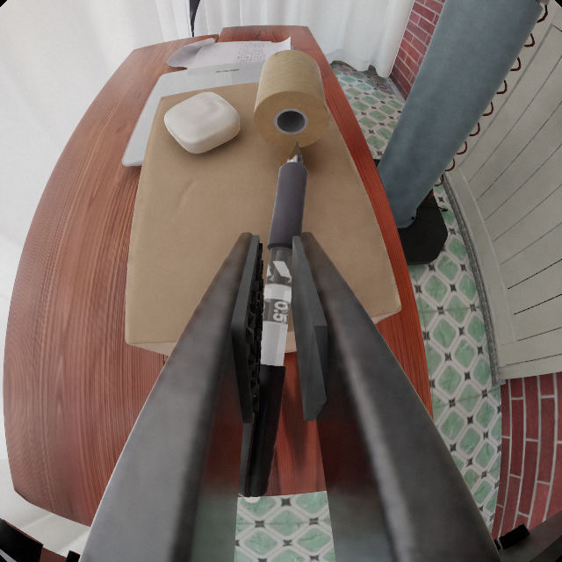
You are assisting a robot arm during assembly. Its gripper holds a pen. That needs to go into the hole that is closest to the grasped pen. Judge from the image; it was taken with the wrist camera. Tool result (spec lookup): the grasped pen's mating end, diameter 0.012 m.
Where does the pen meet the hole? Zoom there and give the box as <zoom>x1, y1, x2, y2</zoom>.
<zoom>210, 70, 360, 220</zoom>
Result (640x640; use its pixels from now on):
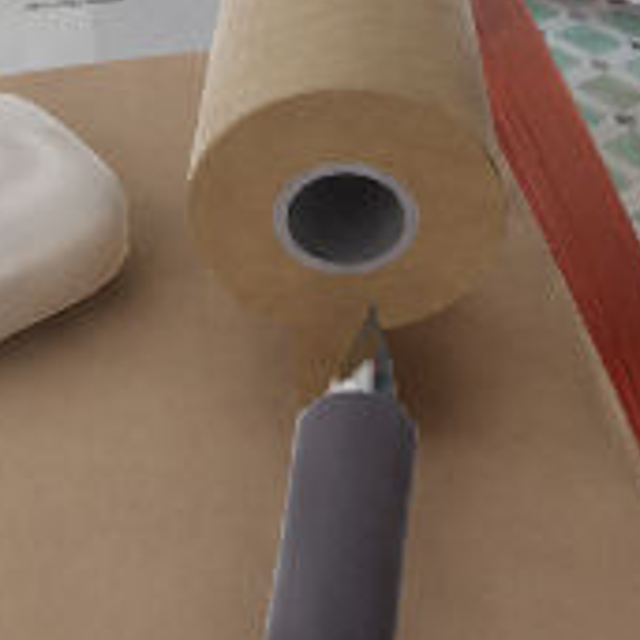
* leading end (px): (373, 308)
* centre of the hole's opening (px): (345, 220)
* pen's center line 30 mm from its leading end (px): (343, 540)
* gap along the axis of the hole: 14 mm
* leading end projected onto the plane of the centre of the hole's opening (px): (372, 233)
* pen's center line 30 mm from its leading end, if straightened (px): (377, 522)
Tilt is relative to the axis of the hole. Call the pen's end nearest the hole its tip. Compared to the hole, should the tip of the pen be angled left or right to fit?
Left.
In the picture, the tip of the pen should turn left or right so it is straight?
left
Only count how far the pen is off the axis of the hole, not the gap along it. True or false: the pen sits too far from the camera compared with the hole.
True
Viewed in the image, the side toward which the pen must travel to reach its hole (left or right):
Left
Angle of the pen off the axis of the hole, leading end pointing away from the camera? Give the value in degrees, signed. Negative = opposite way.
-6
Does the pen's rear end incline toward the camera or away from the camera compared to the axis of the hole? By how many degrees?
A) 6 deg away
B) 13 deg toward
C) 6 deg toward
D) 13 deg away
A
